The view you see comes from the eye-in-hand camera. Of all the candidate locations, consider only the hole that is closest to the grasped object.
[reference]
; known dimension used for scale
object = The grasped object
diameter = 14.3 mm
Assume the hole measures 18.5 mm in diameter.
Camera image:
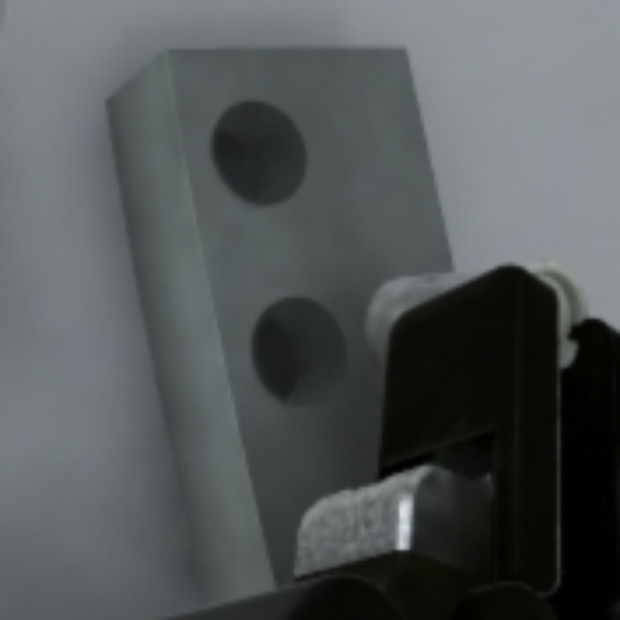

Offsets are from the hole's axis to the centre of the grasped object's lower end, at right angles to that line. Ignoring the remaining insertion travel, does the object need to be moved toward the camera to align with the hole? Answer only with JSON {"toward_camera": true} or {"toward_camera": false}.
{"toward_camera": false}
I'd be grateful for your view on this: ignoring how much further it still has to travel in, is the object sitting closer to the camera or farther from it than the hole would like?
closer
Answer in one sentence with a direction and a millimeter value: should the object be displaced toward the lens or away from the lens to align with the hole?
It should be displaced 4.6 mm away from the lens.
